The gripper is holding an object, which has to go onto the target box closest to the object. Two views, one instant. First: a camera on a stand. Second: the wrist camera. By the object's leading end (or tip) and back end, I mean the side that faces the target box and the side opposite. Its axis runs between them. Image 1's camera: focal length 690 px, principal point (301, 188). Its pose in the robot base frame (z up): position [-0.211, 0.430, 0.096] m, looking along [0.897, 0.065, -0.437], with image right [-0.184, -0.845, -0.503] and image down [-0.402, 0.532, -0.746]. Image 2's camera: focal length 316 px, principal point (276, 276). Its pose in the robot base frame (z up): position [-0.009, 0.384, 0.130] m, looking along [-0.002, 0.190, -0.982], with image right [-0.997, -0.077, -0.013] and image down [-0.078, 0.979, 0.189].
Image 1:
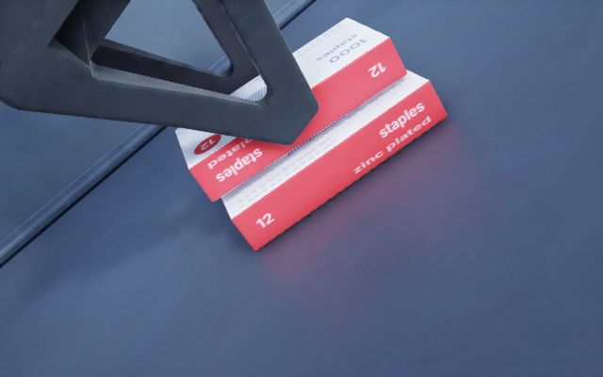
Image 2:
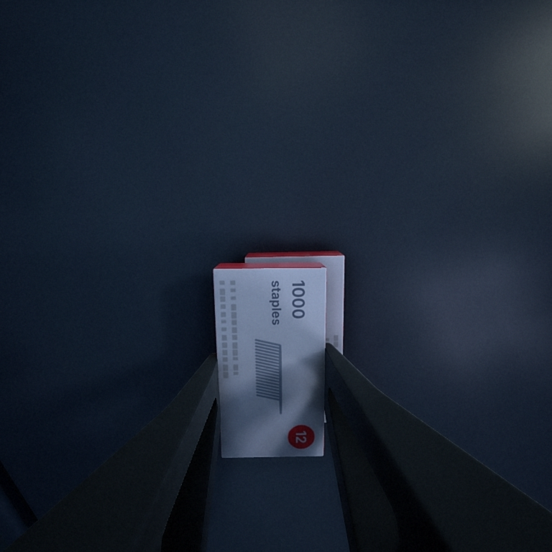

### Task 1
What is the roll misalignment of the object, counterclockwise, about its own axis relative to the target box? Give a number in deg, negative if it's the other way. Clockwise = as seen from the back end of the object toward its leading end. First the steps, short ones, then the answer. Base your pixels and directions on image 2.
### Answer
Across its leading end, its midline runs from (223, 352) to (319, 351)
Matched to the target box, that would run from (223, 353) to (319, 350)
So it's rolled about 1° clockwise
=> -1
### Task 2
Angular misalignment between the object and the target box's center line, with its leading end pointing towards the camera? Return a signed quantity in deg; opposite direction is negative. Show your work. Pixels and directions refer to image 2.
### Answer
If it were straight, the object would be seen about 25° from end-on
It's seen about 23° from end-on
Its back end leans 25 - 23 = 2° closer to the camera, so its leading end points farther from the camera
=> -2
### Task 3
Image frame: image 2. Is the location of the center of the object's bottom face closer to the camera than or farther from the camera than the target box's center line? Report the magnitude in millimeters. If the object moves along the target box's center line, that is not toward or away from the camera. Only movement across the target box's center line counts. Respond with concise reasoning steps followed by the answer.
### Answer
Image 2: leading end at (271, 352), target box at (295, 344)
Image 1: leading end at (294, 120), target box at (311, 131)
Let g be the gap along the axis, d the offset away from image 2's camera, and s the offset to the right in image 2
s ≈ -9.1 mm
In image 2 it looks 1.8 mm out along the axis: 0.4 g + 0.91 d + 0.09 s = 1.8
In image 1 it looks 5.6 mm out along the axis: 0.92 g - 0.04 d - 0.38 s = 5.6
Solving: g = 2.4 mm, d = 1.8 mm
=> Farther, 1.8 mm
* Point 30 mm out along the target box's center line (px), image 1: (258, 47)
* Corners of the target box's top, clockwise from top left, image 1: (209, 175), (381, 56), (431, 79), (228, 219)
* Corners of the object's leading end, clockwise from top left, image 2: (219, 263), (321, 261), (318, 432), (226, 434)
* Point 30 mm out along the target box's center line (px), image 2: (300, 386)
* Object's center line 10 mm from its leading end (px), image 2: (271, 364)
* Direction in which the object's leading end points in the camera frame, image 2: [-0.01, -0.17, 0.99]
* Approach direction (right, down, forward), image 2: [0.01, -0.19, 0.98]
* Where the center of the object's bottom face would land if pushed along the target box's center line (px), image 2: (271, 349)
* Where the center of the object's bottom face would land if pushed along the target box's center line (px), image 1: (298, 126)
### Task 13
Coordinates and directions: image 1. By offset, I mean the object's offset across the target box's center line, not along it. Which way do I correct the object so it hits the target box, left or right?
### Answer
right
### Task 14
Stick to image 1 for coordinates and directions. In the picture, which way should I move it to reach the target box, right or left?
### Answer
right
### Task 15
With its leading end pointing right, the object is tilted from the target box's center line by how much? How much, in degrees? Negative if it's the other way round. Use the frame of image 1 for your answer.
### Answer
-1
